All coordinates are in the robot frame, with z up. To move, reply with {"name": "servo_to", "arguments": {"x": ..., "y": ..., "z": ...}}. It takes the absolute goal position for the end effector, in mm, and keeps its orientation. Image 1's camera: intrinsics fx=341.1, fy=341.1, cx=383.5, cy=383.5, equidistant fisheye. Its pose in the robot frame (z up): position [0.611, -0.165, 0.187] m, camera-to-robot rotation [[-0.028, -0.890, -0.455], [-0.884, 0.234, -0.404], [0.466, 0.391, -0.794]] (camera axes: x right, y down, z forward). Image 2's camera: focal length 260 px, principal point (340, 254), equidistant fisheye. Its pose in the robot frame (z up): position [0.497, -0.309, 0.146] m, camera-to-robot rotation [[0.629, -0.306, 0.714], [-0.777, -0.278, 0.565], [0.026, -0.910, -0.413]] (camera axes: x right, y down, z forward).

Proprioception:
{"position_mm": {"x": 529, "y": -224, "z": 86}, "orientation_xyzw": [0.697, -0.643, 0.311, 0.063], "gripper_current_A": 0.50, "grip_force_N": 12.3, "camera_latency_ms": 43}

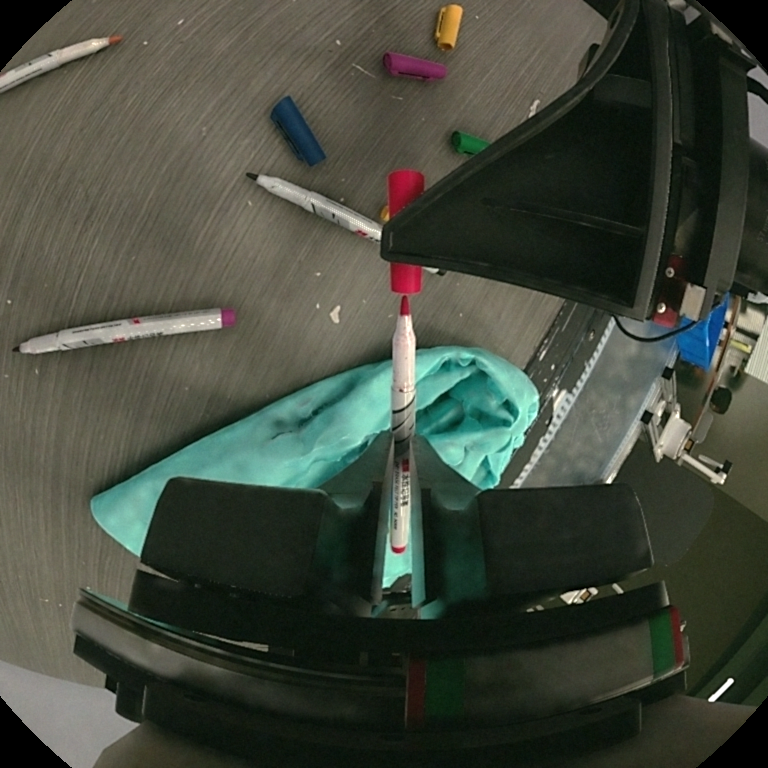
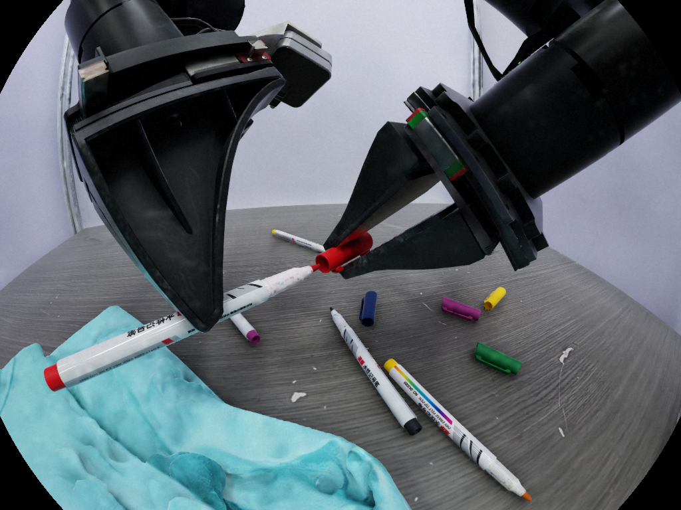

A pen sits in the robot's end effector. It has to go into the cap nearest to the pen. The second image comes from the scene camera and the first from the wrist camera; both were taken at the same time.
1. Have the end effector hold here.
{"name": "servo_to", "arguments": {"x": 529, "y": -224, "z": 86}}

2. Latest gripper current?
0.50 A
